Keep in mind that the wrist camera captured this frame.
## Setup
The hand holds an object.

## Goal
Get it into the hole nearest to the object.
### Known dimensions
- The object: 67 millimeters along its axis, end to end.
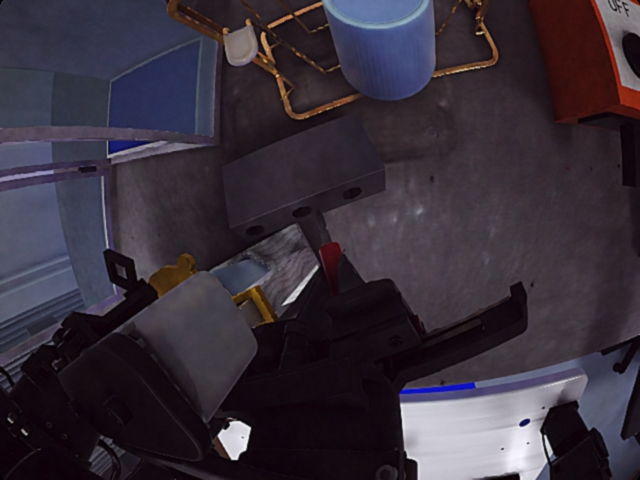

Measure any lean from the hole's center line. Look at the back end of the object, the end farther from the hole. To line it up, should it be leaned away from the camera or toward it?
Away

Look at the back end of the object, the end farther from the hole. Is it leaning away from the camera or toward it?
Toward it

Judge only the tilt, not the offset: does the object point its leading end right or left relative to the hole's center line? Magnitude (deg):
right, 1°

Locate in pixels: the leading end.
[317, 210]

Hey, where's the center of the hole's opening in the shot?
[302, 212]

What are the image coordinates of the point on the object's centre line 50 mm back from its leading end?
[336, 270]

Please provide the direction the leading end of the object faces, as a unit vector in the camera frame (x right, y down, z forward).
[-0.26, -0.85, 0.47]

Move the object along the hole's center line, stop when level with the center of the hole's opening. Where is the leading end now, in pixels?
[316, 207]
